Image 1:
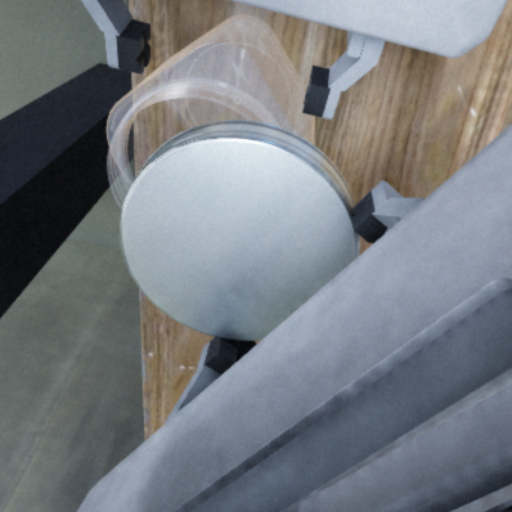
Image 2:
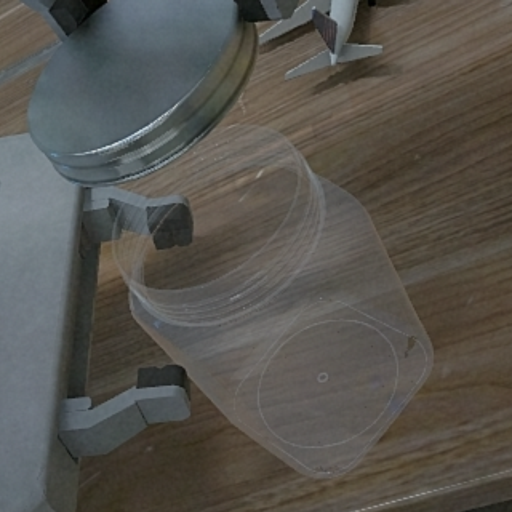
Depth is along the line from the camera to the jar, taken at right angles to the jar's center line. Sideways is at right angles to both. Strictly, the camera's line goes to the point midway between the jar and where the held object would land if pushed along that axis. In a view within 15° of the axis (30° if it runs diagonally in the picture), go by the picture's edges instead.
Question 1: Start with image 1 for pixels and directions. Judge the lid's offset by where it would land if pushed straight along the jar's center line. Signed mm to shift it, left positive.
24 mm
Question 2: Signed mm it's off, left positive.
-24 mm
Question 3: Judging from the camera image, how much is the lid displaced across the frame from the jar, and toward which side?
24 mm toward the right
